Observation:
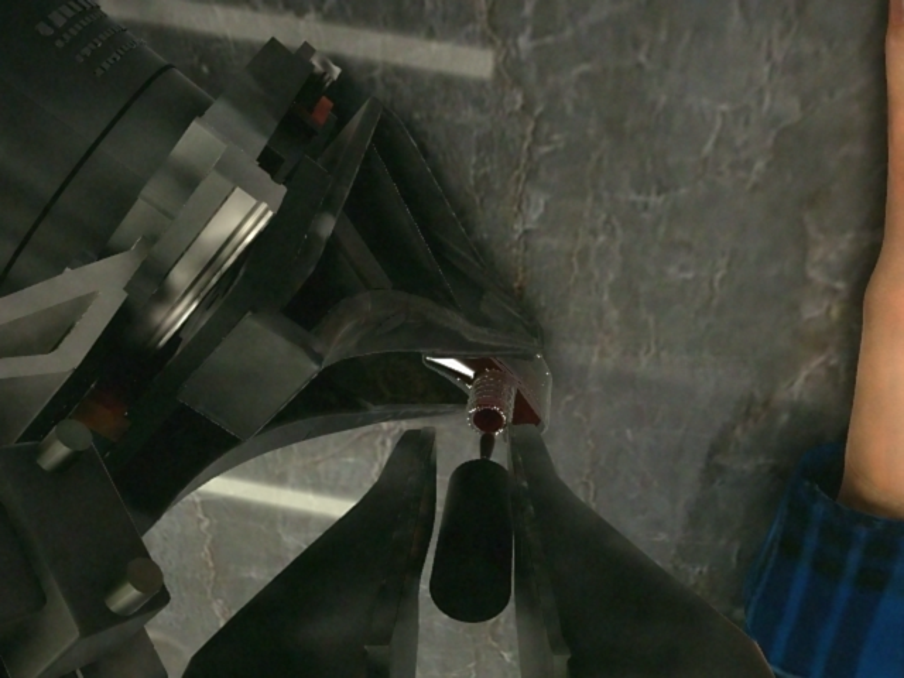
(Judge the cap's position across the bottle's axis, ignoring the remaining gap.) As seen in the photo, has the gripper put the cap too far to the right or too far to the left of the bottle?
It has put it too far to the right.
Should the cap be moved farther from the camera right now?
No
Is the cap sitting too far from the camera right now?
Yes
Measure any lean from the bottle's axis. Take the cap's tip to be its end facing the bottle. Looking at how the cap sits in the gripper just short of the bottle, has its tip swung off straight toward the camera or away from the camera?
Its tip has swung 10° away from the camera.
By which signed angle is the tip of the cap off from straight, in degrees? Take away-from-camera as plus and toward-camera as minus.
+10°
